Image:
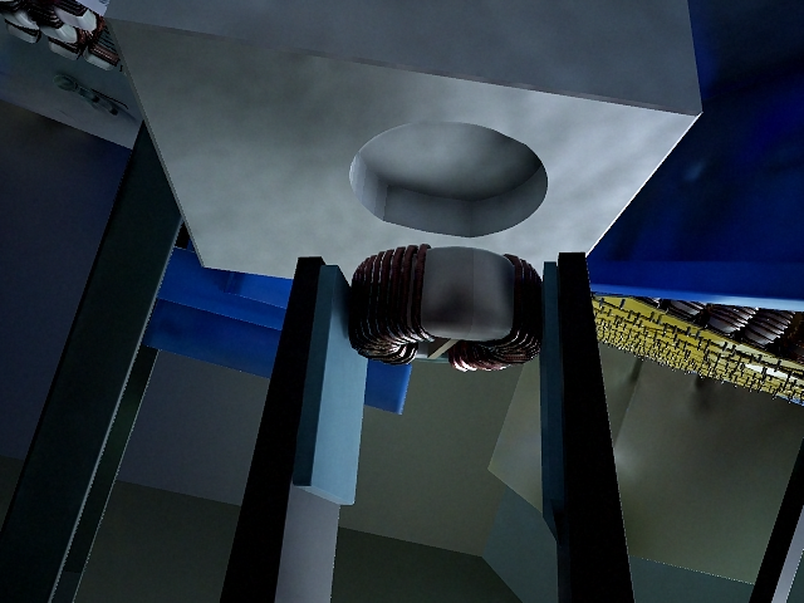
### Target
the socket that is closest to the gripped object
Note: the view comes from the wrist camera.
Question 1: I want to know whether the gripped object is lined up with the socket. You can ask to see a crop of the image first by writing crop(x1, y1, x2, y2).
crop(290, 0, 650, 360)
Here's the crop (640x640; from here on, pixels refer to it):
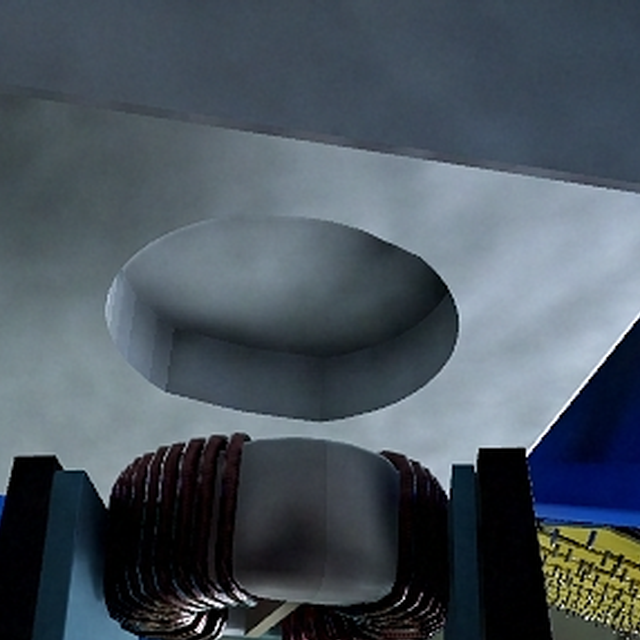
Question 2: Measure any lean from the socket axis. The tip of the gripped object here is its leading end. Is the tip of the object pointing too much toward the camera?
Yes
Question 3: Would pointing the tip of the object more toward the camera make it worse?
Yes
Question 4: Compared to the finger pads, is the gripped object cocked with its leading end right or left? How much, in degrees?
0°
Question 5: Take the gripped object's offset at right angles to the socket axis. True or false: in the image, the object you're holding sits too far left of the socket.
False
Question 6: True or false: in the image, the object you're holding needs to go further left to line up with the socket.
True
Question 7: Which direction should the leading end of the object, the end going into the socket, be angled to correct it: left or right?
right
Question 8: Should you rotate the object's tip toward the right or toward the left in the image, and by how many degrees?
Toward the right, 2°
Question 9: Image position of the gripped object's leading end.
x=278, y=482
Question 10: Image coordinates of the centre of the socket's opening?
x=279, y=332
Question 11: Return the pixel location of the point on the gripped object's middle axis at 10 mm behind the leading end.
x=276, y=569
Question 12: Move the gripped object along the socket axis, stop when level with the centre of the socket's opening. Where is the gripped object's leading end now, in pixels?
x=290, y=331
